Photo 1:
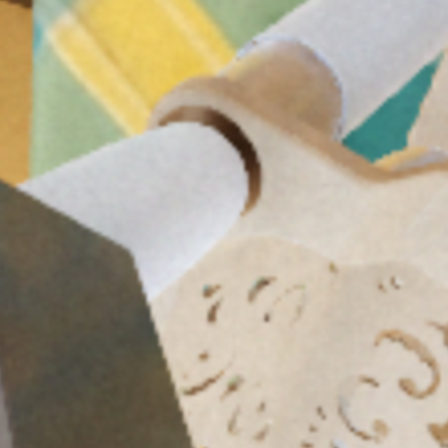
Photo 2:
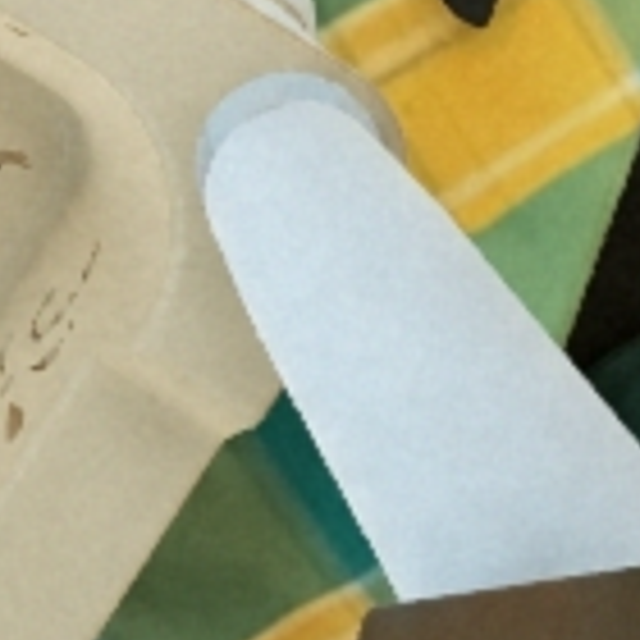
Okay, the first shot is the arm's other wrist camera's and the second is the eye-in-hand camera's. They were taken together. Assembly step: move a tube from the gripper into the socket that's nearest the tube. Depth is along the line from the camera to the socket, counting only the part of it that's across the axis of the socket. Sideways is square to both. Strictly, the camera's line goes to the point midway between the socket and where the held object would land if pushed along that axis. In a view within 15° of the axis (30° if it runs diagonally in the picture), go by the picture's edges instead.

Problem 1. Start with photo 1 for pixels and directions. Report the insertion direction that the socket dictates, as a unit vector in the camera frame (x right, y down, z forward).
[0.50, -0.41, 0.76]
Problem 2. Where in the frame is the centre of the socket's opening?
(206, 163)
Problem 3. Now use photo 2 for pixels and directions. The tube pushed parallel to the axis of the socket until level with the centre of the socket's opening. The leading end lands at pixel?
(287, 173)
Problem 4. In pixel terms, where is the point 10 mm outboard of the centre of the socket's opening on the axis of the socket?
(298, 184)
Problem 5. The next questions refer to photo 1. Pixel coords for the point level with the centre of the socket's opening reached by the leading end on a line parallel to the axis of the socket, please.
(210, 165)
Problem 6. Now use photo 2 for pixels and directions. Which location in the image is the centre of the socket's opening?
(290, 166)
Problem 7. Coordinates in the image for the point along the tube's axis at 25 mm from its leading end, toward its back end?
(389, 328)
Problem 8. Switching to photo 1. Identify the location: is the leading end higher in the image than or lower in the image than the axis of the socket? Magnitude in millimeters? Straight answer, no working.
0.5 mm lower
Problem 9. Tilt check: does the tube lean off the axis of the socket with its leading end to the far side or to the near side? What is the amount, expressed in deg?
21 degrees to the far side
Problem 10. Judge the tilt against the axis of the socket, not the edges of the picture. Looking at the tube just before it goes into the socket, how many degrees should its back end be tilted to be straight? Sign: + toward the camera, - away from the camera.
-21°
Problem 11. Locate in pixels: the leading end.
(189, 182)
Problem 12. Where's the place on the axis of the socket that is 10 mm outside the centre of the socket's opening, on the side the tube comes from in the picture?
(163, 197)
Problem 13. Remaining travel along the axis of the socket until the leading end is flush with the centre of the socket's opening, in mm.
5.1 mm
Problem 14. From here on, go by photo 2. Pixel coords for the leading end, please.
(291, 182)
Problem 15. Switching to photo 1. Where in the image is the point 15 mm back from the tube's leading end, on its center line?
(149, 207)
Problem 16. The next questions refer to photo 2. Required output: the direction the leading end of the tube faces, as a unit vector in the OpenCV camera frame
[-0.35, -0.40, 0.85]
